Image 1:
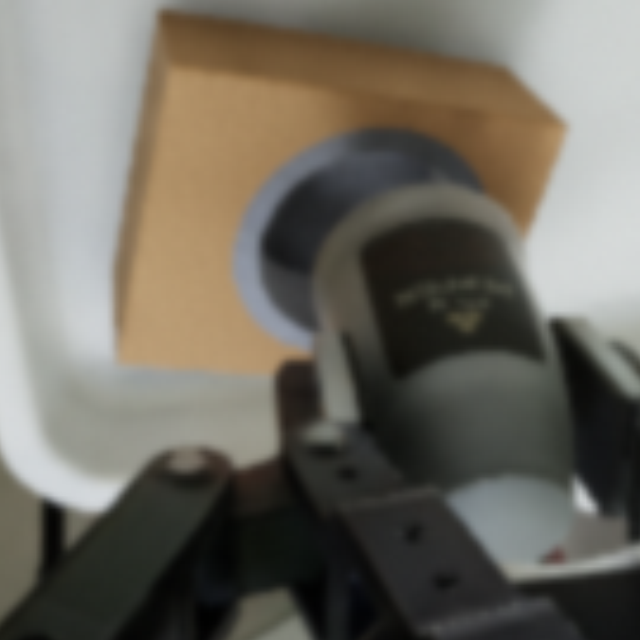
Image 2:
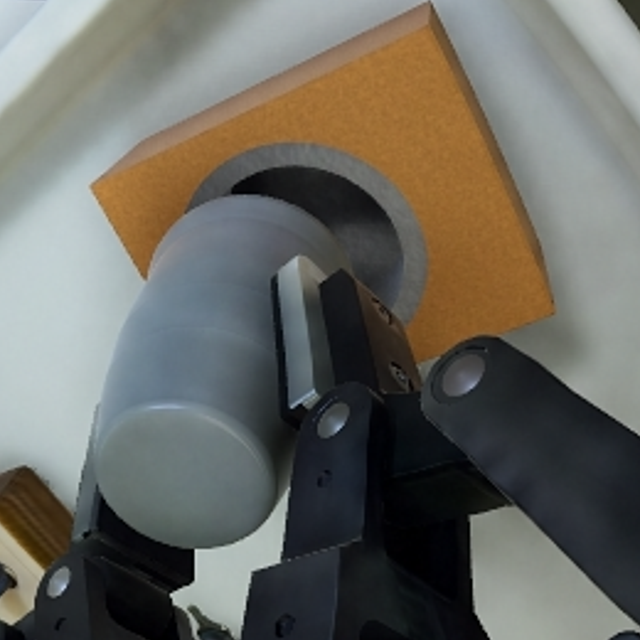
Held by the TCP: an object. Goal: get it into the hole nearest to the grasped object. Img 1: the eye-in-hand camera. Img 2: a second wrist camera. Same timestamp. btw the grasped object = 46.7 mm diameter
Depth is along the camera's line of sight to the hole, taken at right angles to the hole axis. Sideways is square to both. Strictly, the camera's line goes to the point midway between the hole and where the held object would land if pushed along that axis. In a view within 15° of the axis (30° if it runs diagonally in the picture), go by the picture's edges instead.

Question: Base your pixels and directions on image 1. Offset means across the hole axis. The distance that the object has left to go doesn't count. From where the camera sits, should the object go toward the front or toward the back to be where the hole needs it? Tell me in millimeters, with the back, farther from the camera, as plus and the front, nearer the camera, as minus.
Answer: -7.1 mm
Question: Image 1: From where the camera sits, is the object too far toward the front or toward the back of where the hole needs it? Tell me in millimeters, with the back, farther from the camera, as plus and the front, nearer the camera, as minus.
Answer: +7.1 mm
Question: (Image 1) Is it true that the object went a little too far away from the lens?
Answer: Yes
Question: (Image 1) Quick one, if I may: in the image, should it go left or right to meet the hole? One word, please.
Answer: left
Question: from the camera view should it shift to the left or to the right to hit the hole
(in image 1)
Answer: to the left
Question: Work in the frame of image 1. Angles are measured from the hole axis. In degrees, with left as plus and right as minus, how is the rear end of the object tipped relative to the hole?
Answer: +7°
